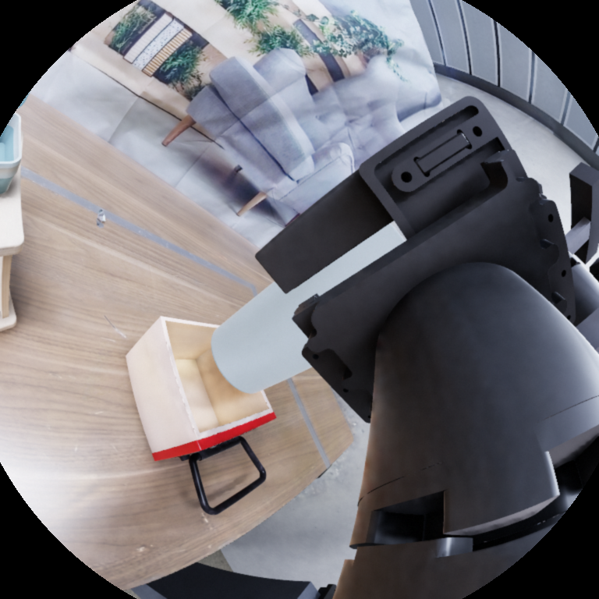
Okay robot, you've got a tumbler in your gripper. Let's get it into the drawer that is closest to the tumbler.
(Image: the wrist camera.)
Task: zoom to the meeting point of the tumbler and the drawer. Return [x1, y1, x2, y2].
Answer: [90, 220, 330, 460]
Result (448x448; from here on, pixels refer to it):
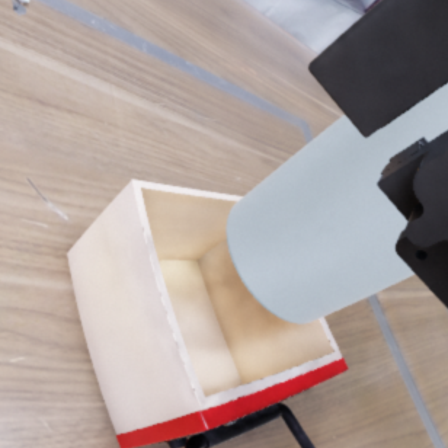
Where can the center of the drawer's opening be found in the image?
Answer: (243, 281)
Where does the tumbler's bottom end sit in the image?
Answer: (277, 260)
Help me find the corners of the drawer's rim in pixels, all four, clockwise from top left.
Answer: (140, 186), (272, 205), (334, 352), (204, 398)
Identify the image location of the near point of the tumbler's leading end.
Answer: (241, 282)
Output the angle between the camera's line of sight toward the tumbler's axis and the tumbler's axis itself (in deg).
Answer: 58 deg
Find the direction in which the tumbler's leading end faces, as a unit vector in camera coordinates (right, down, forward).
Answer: [-0.81, 0.54, 0.21]
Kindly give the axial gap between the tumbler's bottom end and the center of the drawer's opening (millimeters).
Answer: 23.1 mm
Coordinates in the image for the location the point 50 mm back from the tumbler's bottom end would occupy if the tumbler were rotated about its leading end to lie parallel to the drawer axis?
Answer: (351, 214)
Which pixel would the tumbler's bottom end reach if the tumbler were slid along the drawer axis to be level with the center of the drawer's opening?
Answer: (248, 278)
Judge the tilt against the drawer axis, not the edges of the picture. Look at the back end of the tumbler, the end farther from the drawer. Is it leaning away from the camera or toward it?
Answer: Away
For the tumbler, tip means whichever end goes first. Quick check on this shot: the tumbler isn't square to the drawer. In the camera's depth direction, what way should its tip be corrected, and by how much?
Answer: Away from the camera, 3°
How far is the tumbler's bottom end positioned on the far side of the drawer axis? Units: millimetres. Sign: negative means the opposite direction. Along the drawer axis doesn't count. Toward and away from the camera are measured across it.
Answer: 5.3
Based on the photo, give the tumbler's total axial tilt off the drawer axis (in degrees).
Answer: 3 deg
